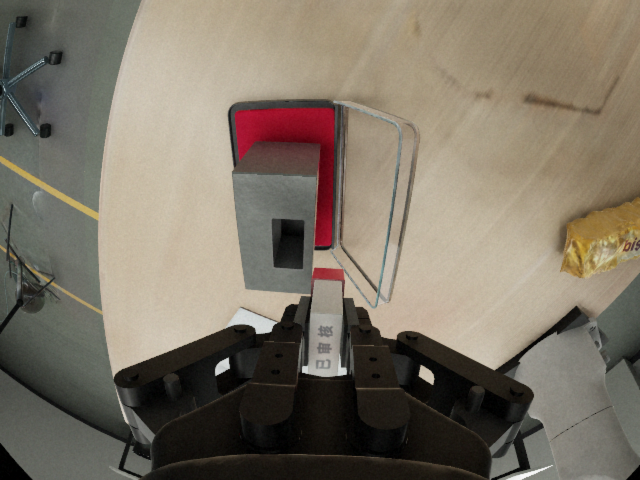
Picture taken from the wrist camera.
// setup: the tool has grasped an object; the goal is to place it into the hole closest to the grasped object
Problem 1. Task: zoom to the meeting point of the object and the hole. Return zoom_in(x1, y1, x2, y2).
zoom_in(170, 180, 470, 480)
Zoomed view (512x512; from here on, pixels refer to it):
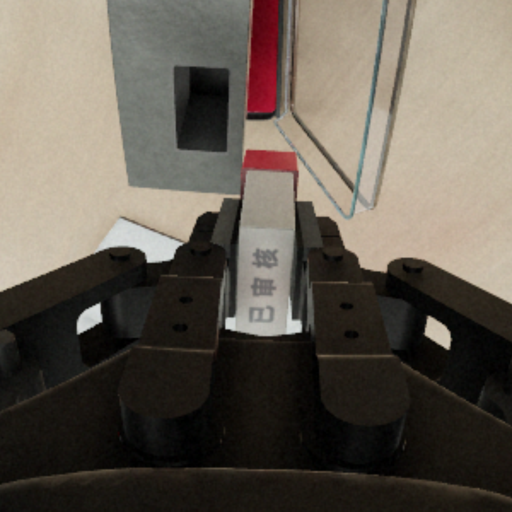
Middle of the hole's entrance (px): (201, 111)
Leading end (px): (268, 198)
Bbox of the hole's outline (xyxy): [173, 65, 229, 152]
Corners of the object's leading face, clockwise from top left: (245, 148), (296, 151), (289, 244), (241, 241)
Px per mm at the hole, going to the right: 2.7
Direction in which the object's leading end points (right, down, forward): [0.04, -0.18, 0.98]
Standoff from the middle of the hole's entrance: 18 mm
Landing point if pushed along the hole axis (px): (268, 165)
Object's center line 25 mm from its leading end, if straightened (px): (267, 251)

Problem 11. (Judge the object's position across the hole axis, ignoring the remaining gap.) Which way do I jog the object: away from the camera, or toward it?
toward

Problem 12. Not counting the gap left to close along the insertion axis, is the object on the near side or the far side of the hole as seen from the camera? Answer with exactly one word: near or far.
far

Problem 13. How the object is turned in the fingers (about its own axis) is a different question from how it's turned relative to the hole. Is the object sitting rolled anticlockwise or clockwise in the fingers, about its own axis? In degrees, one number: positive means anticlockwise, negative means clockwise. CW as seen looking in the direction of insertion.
-0.9

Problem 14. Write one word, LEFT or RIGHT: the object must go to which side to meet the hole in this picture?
LEFT

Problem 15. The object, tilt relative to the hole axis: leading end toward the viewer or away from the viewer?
Away
